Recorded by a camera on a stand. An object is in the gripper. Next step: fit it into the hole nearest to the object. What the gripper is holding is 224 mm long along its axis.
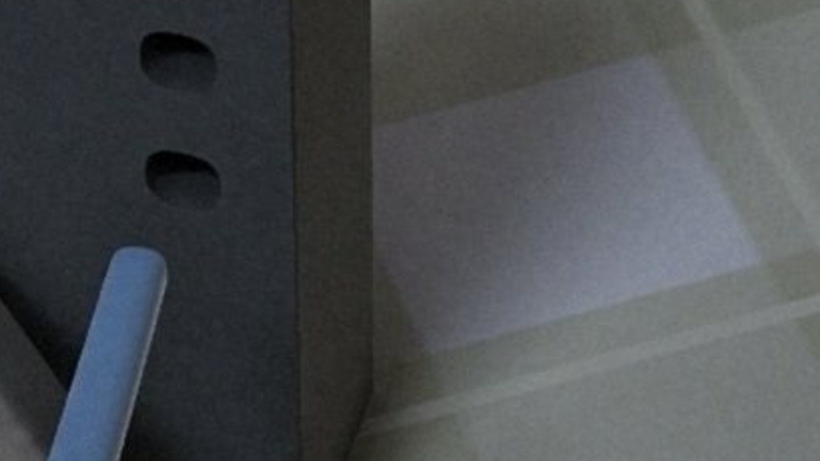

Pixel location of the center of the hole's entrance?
(178, 62)
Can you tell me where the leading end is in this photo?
(141, 263)
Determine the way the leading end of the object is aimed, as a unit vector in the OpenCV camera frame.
[0.22, -0.58, 0.79]
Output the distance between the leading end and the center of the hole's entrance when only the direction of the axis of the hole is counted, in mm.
24.1 mm
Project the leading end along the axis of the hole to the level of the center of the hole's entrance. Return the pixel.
(223, 69)
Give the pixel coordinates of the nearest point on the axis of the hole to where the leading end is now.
(94, 256)
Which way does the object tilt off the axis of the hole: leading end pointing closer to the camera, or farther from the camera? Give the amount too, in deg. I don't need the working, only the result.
farther, 11°
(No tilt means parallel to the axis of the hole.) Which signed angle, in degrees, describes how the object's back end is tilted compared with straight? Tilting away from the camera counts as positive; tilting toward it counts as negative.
-11°
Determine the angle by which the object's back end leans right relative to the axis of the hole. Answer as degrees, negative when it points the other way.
+4
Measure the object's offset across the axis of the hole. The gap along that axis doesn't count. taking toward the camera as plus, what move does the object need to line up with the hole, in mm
-1.5 mm
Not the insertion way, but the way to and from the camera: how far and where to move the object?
1.5 mm farther from the camera
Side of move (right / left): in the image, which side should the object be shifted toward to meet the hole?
Left
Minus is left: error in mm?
3.9 mm
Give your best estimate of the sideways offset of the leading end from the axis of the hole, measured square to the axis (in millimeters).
4.2 mm
